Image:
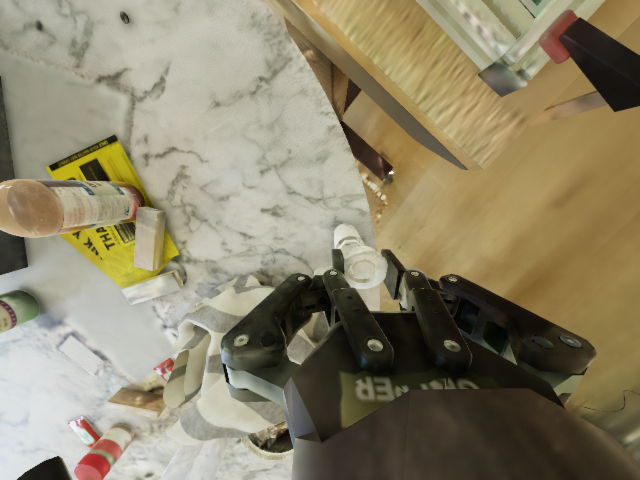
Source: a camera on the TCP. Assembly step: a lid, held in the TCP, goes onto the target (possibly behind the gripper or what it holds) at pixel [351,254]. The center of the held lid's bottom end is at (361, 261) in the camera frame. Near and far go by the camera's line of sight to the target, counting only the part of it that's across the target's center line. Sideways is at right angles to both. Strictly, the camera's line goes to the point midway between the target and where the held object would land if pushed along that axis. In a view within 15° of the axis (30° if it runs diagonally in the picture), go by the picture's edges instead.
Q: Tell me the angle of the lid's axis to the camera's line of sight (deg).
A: 39

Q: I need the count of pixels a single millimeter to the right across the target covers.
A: 1.2

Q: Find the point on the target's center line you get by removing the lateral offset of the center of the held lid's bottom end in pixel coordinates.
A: (354, 262)

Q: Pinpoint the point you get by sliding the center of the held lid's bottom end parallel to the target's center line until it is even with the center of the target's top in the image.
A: (357, 252)

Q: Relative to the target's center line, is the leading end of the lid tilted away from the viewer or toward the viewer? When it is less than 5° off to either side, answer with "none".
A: Toward

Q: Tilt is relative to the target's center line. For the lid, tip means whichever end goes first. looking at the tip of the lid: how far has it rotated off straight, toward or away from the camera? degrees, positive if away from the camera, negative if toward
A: -18°
